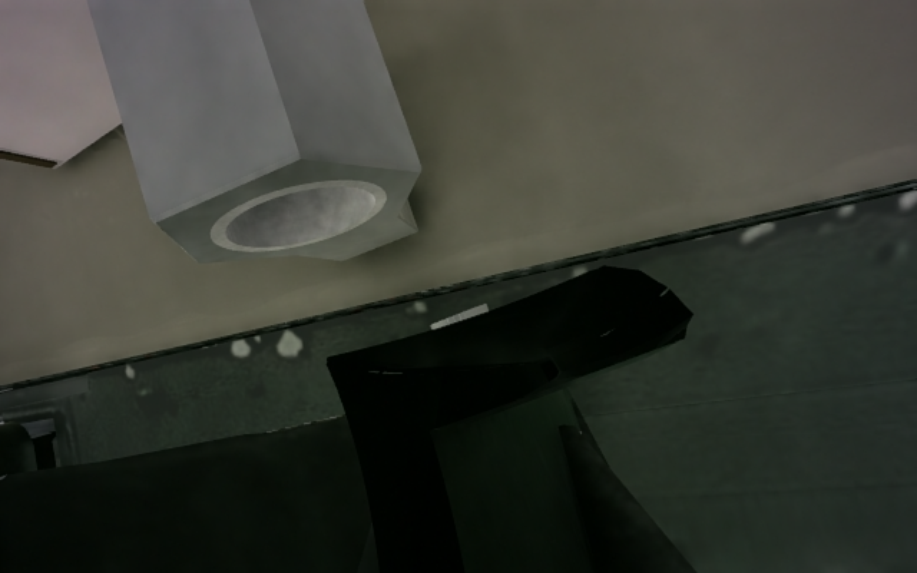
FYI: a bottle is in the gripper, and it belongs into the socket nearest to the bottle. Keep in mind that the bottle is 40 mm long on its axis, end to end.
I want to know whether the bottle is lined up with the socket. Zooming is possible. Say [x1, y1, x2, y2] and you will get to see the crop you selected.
[120, 30, 620, 530]
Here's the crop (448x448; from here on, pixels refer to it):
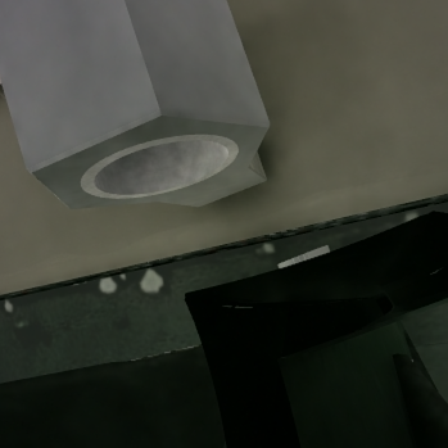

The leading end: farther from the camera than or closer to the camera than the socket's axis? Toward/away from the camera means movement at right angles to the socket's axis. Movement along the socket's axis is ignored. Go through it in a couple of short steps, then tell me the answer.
Leading end at [302, 254], socket at [165, 170]
Gap along the axis ≈ 23.0 mm
Pushed straight in, it lands at [269, 158]
Its miss has a component of 18.5 px farther from the camera
Scale that way ≈ 1.56 px/mm
Offset = 18.5 / 1.56 = 11.9 mm
Answer: farther

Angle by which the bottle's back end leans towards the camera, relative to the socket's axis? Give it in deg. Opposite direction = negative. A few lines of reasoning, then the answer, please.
Leading end at [302, 254]
10 mm back along its center line: [319, 297]
If it were straight, that would be at [317, 298]
The difference has a component of 0.0 px closer to the camera
At about 0.77 px/mm, that's 0.0 / 0.77 = 0.0 mm
Its back end leans asin(0.0 / 10) = 0° that way
Answer: 0

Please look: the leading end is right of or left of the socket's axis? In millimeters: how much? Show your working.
Leading end at [302, 254], socket at [165, 170]
Gap along the axis ≈ 23.0 mm
Pushed straight in, it lands at [269, 158]
Its miss has a component of 100.9 px right
Scale that way ≈ 4.91 px/mm
Offset = 100.9 / 4.91 = 20.5 mm
Answer: right, 20.5 mm

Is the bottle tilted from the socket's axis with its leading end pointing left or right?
left

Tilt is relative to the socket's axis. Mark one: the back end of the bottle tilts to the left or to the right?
right
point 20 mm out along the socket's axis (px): [198, 272]
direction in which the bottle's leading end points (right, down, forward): [-0.36, -0.93, 0.08]
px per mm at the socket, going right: 5.6
